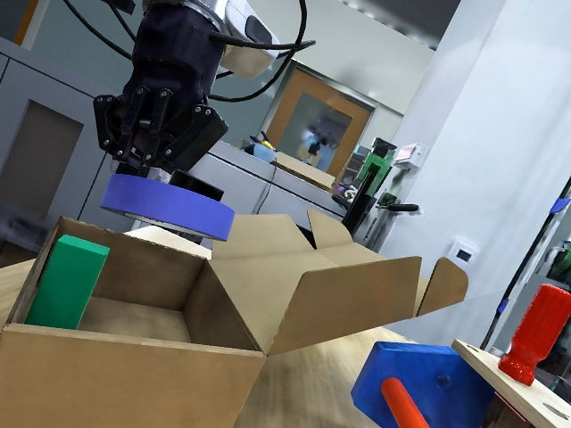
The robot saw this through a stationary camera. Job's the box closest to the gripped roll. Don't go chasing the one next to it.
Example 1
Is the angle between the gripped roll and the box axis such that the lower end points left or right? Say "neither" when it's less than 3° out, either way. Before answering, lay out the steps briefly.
Lower end at [167, 225]
20 mm back along its center line: [174, 202]
If it were straight, that would be at [176, 203]
The difference has a component of 2.4 px left
At about 1.26 px/mm, that's 2.4 / 1.26 = 1.9 mm
Its top leans asin(1.9 / 20) = 5° that way, so its lower end points right
Final answer: Right
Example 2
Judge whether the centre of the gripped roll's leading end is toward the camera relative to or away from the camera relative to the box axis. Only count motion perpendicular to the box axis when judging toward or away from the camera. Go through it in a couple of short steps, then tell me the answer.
Lower end at [167, 225], box at [148, 277]
Gap along the axis ≈ 40.8 mm
Pushed straight in, it lands at [148, 269]
Its miss has a component of 7.3 px away from the camera
Scale that way ≈ 0.49 px/mm
Offset = 7.3 / 0.49 = 14.9 mm
Final answer: Away
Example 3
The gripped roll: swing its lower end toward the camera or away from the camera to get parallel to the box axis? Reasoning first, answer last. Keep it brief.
If it were straight, the gripped roll would be seen about 76° from end-on
It's seen about 93° from end-on
Its top leans 93 - 76 = 17° away from the camera, so its lower end points toward the camera
Final answer: Away
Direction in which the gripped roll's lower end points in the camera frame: [-0.24, 0.95, -0.17]
